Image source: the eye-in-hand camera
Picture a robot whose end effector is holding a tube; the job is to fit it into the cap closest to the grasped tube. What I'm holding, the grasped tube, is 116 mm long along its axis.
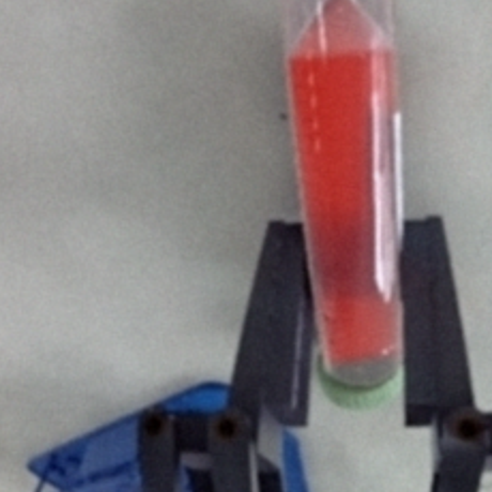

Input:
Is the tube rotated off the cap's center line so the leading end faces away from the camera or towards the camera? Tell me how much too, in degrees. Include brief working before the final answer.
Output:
Leading end at (363, 358)
50 mm back along its center line: (353, 225)
If it were straight, that would be at (339, 234)
The difference has a component of 6.7 px away from the camera
At about 1.82 px/mm, that's 6.7 / 1.82 = 3.7 mm
Its back end leans asin(3.7 / 50) = 4° that way, so its leading end points towards the camera
Final answer: towards, 4 deg

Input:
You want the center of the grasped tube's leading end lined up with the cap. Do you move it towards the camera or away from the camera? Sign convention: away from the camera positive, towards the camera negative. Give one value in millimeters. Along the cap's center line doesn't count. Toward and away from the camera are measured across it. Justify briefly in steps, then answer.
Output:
Leading end at (363, 358), cap at (358, 359)
Gap along the axis ≈ 15.6 mm
Pushed straight in, it lands at (369, 387)
Its miss has a component of 29.2 px towards the camera
Scale that way ≈ 1.96 px/mm
Offset = 29.2 / 1.96 = 14.9 mm
Final answer: 14.9

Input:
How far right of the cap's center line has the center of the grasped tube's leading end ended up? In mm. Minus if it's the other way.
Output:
1.7

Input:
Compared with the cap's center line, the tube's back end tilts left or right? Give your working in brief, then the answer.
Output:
Leading end at (363, 358)
50 mm back along its center line: (353, 225)
If it were straight, that would be at (339, 234)
The difference has a component of 15.3 px right
At about 3.6 px/mm, that's 15.3 / 3.6 = 4.2 mm
Its back end leans asin(4.2 / 50) = 5° that way, so its leading end points left
Final answer: right

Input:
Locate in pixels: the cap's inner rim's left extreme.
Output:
(323, 366)

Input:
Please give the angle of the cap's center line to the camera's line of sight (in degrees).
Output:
44 deg
